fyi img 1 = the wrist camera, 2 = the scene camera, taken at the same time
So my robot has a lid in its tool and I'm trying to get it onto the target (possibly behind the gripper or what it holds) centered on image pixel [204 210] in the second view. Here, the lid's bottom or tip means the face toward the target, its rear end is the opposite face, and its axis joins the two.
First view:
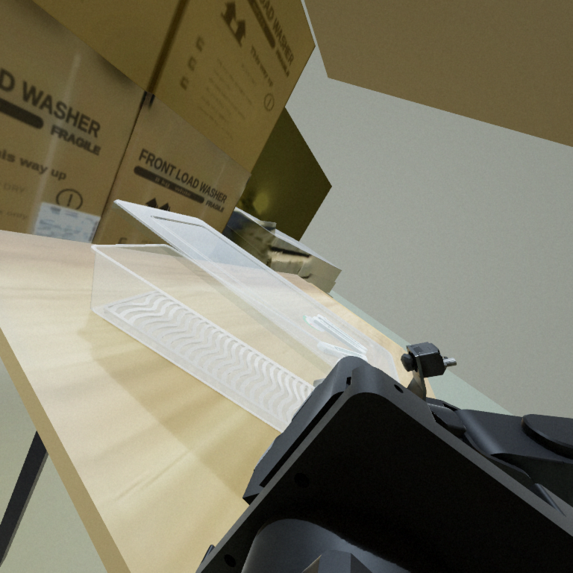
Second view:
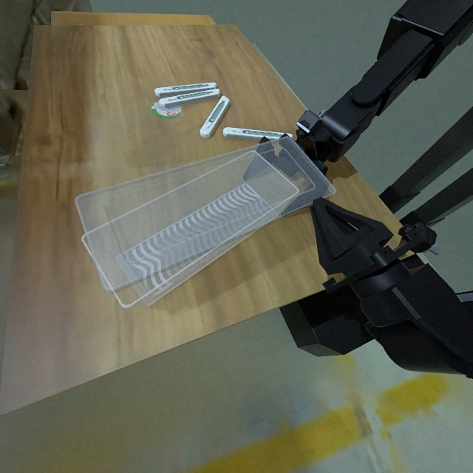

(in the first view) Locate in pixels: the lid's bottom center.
(263,291)

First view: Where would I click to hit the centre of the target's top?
(242,311)

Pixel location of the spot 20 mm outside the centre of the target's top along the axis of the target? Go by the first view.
(251,296)

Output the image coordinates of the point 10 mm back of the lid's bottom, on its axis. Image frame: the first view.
(268,283)

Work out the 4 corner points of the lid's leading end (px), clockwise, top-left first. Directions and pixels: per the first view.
(107,206), (196,224), (387,359), (405,435)

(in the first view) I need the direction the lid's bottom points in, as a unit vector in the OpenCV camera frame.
[-0.51, 0.81, 0.28]

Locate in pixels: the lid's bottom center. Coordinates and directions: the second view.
(220,198)

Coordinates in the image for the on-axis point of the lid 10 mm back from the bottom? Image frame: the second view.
(221,193)

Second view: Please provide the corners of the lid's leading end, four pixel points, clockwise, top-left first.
(76,201), (287,139), (335,196), (107,296)

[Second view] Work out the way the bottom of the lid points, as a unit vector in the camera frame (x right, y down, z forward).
[-0.15, 0.46, 0.88]

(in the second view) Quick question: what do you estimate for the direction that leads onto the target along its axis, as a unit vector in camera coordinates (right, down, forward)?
[-0.11, 0.49, 0.86]

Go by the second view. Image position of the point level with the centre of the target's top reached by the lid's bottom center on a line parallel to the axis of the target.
(219,216)

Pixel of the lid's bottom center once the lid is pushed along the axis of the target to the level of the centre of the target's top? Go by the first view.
(245,322)

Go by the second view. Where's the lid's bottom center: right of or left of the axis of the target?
right

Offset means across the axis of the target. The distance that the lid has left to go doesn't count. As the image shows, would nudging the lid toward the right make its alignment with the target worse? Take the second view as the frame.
Yes

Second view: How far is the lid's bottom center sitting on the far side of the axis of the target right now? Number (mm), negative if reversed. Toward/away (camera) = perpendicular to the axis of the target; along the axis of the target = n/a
-8.5

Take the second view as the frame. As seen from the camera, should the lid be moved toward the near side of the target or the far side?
far

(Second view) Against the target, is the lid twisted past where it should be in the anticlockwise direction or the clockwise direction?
clockwise

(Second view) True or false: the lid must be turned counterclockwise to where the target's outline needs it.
True

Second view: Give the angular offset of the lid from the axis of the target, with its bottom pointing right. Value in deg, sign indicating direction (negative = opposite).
-2

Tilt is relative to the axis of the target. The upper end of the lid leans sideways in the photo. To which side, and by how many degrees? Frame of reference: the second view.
Right, 2°

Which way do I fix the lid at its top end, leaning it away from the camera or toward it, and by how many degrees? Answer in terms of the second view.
Away from the camera, 2°

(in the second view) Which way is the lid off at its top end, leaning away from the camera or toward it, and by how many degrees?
Toward the camera, 2°

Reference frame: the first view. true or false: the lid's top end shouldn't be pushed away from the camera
false

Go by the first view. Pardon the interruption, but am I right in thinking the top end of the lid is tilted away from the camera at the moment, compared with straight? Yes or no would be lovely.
No
